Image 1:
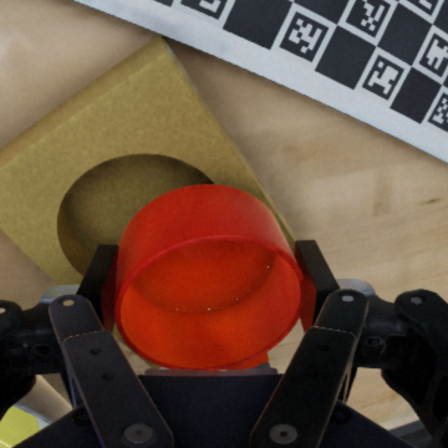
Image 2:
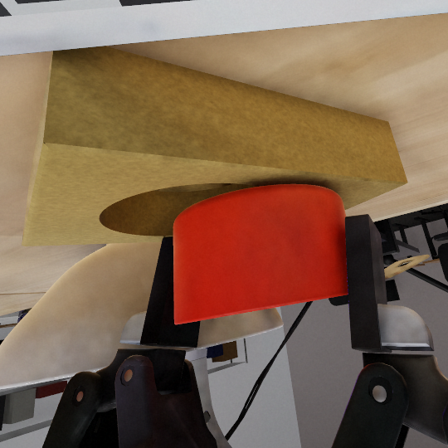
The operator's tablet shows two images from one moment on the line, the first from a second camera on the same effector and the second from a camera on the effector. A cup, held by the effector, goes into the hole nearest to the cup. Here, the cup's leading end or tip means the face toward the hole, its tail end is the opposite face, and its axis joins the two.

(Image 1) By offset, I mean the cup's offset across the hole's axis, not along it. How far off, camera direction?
11 mm too far from the camera.

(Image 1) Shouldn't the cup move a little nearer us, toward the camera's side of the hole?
Yes

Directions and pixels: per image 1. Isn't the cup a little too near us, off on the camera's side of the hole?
No

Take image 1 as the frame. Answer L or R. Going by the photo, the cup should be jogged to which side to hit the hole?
L
